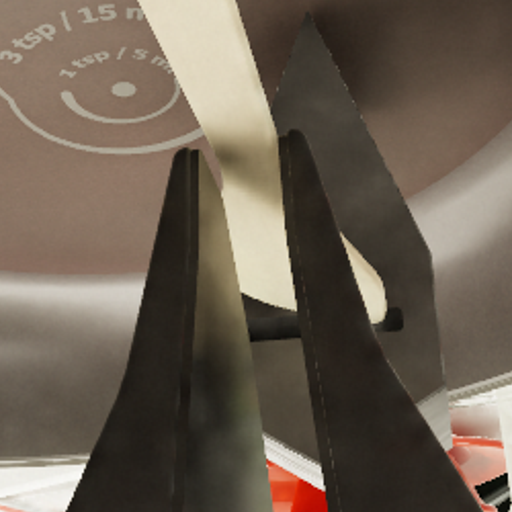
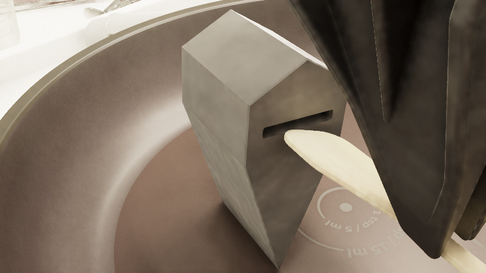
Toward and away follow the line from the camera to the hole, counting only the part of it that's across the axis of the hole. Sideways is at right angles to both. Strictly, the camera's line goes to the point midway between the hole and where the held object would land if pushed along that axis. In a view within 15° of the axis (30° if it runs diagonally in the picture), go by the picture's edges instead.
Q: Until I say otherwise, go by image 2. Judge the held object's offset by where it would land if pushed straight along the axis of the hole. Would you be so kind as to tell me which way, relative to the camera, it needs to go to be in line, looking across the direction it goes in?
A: Toward the camera

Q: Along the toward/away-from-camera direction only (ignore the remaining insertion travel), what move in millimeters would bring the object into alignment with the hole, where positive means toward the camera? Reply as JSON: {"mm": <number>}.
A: {"mm": 1.8}

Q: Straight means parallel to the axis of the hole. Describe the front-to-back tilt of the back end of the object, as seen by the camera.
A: Leaning toward the camera

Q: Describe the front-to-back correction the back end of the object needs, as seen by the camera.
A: Leaning away from the camera

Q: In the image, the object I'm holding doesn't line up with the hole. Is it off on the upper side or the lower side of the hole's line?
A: lower

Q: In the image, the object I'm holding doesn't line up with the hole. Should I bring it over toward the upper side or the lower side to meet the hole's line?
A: upper

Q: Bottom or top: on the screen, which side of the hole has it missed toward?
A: bottom

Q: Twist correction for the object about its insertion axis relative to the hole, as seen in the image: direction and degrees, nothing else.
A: counterclockwise 17°

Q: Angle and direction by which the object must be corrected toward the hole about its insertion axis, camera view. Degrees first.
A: 17° counterclockwise

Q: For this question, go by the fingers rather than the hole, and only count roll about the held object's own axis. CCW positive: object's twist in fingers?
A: -22°

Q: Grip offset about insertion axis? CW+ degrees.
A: +22°

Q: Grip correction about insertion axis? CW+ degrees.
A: -22°
